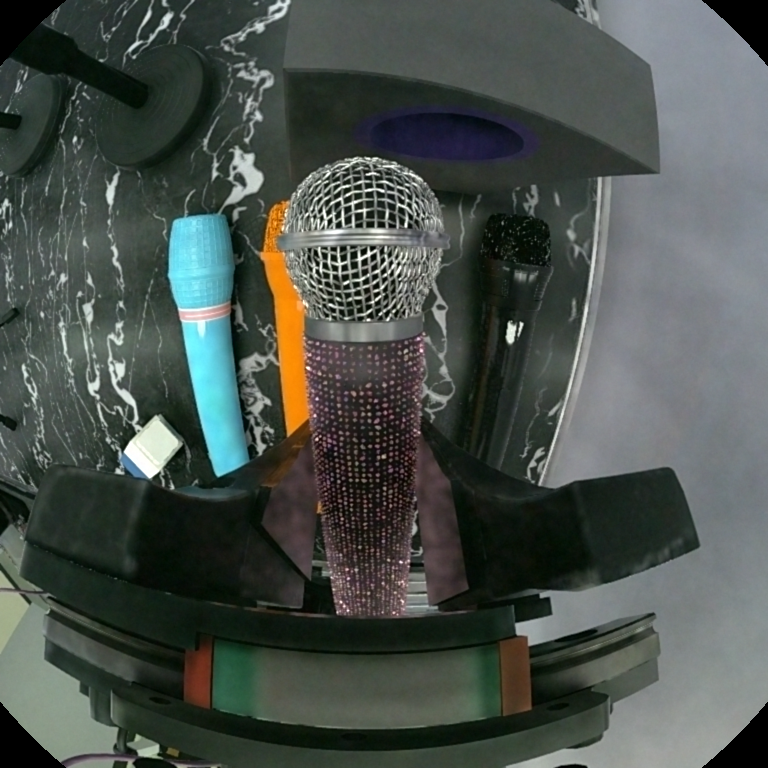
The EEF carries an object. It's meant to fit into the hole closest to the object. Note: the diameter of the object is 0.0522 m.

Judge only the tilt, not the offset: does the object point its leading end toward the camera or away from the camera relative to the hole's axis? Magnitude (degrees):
1 degree away

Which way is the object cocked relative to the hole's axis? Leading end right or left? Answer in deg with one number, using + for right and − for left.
-1

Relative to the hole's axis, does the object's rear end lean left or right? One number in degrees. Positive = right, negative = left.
+1

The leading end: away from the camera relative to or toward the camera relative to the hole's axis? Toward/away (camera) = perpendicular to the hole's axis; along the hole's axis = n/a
toward

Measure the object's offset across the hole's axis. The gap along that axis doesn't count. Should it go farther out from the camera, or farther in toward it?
Farther out from the camera, 17.5 mm.
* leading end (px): [363, 160]
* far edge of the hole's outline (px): [439, 159]
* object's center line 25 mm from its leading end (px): [362, 238]
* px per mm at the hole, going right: 2.8
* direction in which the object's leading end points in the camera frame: [0.01, -0.93, -0.37]
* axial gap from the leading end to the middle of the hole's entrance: 13.5 mm
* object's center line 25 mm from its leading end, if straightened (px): [361, 238]
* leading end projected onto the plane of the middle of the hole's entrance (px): [364, 121]
